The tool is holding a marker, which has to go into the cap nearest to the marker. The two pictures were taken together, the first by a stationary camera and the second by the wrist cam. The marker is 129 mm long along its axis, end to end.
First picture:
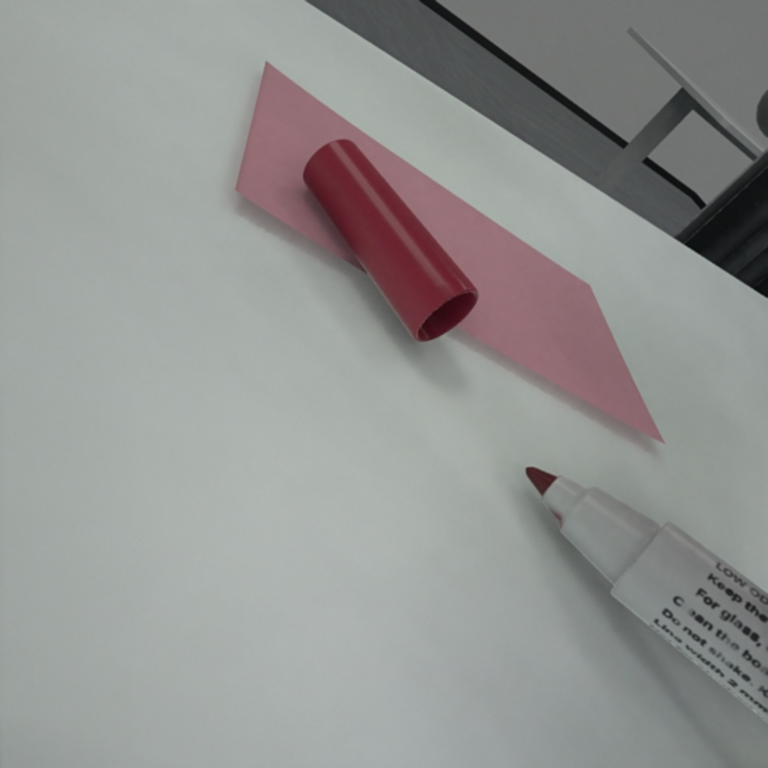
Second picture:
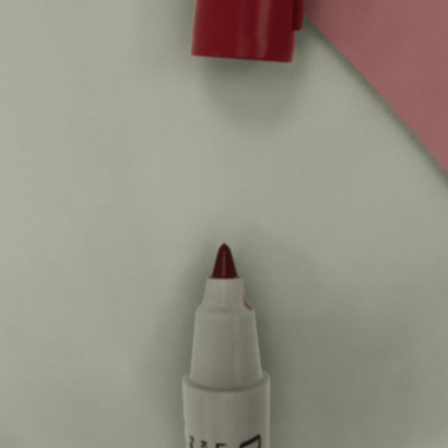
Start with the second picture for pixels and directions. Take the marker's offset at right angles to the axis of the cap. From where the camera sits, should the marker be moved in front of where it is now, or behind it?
in front

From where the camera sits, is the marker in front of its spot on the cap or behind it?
behind

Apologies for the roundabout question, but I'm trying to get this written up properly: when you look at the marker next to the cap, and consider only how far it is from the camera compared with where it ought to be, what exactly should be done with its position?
Move it closer to the camera

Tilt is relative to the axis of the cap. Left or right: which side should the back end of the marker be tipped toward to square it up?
Left

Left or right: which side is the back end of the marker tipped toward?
Right

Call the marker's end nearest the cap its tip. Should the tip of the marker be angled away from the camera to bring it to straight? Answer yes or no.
no

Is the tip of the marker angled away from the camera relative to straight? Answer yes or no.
yes

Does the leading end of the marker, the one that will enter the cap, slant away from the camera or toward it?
away
